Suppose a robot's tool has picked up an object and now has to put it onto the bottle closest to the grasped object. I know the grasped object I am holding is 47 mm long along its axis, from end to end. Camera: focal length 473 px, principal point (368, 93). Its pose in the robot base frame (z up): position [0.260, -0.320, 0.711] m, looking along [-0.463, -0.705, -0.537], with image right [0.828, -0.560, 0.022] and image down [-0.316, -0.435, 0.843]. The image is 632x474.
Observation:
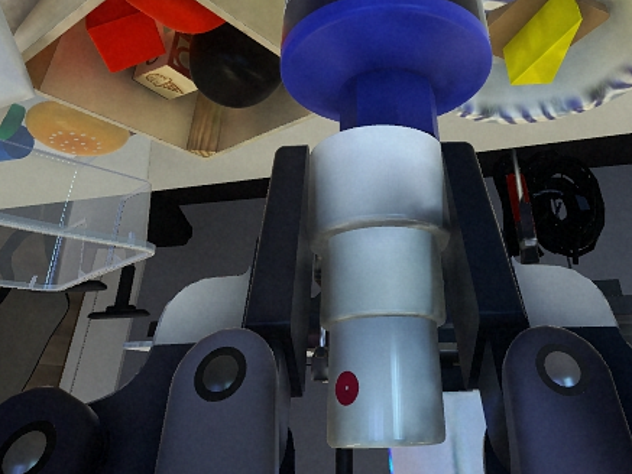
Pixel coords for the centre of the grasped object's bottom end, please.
(377, 158)
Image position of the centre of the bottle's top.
(390, 149)
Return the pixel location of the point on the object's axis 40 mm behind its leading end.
(388, 389)
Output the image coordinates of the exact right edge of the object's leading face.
(444, 154)
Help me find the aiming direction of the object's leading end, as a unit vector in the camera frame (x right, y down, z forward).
[-0.03, -0.82, 0.57]
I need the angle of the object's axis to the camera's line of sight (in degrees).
63°
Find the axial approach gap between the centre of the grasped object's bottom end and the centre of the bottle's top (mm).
4.9 mm
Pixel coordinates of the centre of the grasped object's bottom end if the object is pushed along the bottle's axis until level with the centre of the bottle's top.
(376, 136)
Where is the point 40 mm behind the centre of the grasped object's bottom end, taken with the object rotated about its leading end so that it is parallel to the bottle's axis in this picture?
(384, 390)
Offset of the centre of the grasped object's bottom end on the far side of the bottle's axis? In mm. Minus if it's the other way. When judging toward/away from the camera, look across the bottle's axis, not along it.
-6.1
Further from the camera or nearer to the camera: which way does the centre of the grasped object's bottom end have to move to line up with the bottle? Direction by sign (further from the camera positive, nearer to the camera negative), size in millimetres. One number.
6.1
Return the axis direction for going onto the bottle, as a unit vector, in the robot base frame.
[0.00, 0.00, -1.00]
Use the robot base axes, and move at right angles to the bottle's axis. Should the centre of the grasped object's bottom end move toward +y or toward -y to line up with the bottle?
-y
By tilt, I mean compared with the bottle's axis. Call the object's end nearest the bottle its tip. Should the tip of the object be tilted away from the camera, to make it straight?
No
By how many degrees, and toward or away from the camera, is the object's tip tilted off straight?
2 degrees, away from the camera.
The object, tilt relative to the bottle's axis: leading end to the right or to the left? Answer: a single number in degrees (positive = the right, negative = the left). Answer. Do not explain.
-1
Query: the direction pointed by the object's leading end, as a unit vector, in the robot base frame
[-0.03, -0.02, -1.00]
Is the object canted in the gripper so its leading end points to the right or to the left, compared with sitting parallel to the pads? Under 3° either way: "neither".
neither
